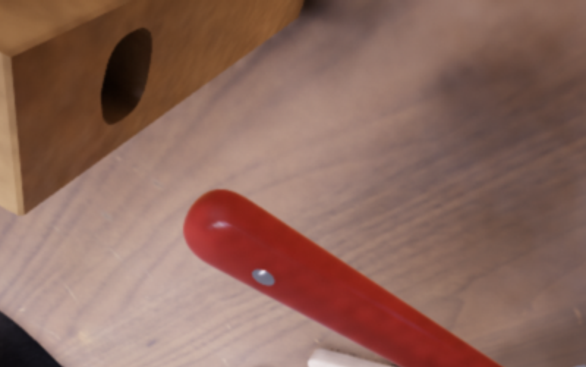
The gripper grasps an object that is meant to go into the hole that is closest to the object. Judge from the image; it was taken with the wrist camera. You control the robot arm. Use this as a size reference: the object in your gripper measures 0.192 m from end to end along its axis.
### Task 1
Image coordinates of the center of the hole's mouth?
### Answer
(126, 79)
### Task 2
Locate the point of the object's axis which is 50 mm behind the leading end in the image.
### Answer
(412, 346)
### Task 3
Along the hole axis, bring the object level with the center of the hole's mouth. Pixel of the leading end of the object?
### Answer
(94, 149)
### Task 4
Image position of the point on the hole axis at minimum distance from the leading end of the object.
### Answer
(224, 146)
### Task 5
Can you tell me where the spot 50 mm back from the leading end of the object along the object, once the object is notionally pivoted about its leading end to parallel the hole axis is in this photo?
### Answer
(414, 350)
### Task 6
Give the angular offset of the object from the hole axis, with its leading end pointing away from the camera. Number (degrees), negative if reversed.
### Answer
-4
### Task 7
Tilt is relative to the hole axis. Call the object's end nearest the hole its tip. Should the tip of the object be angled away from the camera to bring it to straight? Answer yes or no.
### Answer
yes
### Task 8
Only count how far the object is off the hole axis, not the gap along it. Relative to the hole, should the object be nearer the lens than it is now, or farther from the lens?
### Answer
Nearer
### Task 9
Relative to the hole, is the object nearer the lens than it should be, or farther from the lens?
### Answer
Farther
